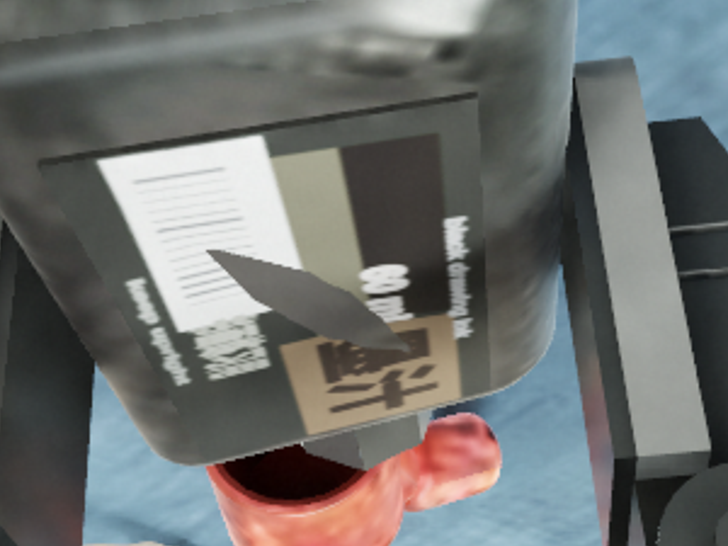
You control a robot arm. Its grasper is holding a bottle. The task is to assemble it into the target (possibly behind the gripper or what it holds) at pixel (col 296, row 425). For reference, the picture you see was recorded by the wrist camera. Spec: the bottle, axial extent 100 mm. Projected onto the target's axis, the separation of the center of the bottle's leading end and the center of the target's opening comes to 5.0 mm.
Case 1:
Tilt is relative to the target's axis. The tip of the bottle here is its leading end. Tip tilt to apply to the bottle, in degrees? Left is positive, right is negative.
+2°
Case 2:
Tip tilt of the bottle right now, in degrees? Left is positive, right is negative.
-2°
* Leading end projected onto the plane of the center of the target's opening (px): (364, 414)
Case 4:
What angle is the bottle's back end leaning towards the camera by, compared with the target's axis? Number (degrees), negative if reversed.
+10
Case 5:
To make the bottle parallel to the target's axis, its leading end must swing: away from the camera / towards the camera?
Towards
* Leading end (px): (361, 394)
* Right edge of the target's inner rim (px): (379, 406)
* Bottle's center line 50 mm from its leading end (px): (311, 200)
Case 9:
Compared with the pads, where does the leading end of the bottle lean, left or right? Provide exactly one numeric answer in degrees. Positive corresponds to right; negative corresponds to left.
-1
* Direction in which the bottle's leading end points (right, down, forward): [0.10, 0.46, 0.88]
